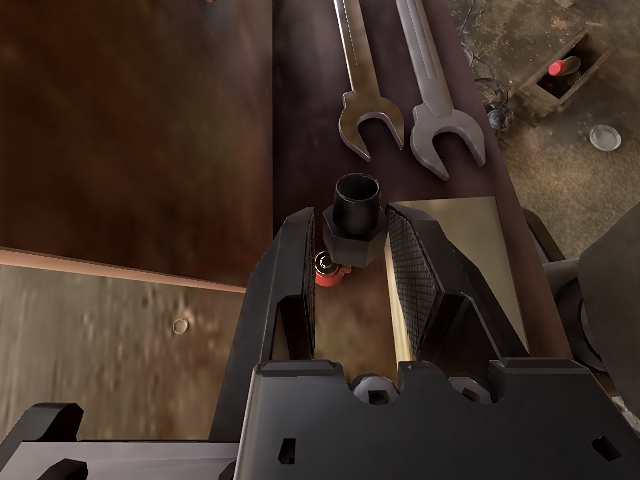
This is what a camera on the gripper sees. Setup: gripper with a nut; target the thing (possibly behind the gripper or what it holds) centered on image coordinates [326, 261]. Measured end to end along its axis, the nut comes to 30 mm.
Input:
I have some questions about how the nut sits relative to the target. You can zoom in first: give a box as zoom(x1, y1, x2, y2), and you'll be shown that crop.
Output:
zoom(290, 190, 400, 300)
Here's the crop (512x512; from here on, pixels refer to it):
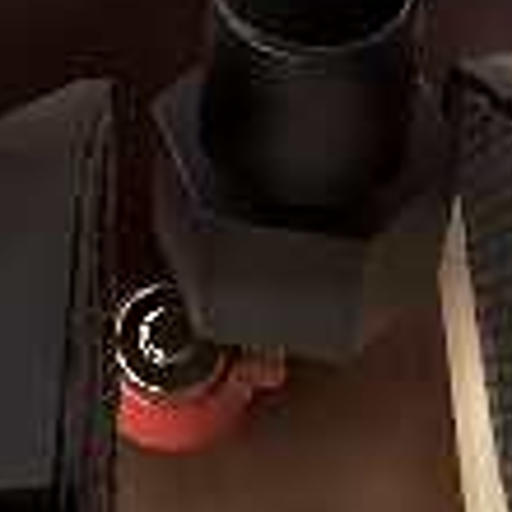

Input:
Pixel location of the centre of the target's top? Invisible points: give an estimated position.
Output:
[169, 331]

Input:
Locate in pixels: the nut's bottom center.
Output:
[293, 251]

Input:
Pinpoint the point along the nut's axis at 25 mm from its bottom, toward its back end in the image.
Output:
[312, 36]

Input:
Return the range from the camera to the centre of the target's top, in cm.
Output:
12.4 cm

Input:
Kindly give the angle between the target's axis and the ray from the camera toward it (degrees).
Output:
10°

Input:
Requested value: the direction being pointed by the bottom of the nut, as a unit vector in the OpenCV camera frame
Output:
[0.04, 0.64, 0.77]

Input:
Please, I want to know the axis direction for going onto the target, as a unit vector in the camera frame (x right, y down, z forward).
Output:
[0.03, 0.24, 0.97]

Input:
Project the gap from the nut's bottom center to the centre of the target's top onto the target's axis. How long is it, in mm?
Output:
Hard to tell from nearly end-on: roughly 2 to 16 mm. A side view would settle it.

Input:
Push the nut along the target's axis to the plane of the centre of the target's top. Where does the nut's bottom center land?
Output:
[285, 275]

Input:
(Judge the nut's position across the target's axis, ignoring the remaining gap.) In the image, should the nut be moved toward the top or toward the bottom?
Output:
Bottom

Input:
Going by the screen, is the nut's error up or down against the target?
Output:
The error is up on the screen.

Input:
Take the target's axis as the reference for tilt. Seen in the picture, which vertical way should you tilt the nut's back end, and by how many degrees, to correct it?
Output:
Down, 26°

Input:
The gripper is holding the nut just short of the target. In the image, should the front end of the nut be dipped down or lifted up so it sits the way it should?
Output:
up

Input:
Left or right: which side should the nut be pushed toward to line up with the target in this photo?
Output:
left

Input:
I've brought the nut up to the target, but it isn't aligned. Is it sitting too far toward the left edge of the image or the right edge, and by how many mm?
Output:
The right edge, 11 mm

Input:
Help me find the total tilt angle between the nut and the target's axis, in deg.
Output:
26°
